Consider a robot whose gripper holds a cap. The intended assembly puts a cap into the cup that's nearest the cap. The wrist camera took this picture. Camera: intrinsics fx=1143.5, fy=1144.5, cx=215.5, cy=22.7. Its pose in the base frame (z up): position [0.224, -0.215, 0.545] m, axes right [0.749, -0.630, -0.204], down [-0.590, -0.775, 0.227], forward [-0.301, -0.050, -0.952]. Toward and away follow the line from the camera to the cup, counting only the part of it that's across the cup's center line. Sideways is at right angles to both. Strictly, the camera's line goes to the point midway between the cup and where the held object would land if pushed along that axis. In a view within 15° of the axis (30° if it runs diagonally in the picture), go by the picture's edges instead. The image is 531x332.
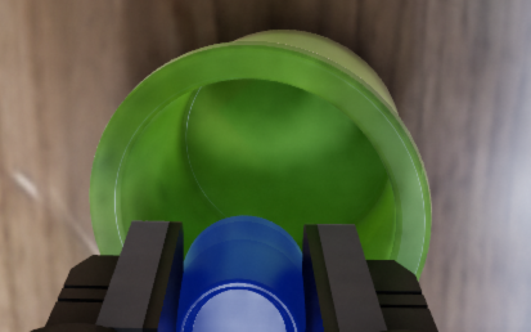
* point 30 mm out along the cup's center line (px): [212, 308]

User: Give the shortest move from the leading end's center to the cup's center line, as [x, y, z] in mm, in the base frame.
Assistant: [6.3, 6.1, 0.0]

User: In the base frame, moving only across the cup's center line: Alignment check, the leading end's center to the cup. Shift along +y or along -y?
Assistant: +y

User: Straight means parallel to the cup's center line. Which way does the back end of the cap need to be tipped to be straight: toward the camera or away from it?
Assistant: The back end needs to be tipped away from the camera.

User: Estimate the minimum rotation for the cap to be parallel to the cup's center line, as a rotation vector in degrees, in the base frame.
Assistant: [2, -13, 0]

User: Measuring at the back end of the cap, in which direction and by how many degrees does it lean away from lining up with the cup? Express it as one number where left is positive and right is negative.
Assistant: -4.7°

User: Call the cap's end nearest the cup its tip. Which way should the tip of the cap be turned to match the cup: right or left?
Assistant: Right
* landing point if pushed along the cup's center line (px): [248, 268]

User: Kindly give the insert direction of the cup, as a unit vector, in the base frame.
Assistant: [0.00, 0.00, -1.00]
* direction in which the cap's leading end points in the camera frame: [0.05, -0.07, 1.00]

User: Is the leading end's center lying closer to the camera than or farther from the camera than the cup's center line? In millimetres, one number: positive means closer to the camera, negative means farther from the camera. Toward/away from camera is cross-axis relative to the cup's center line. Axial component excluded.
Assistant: -8.5
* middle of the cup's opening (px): [254, 214]
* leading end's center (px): [244, 276]
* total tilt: 12.8°
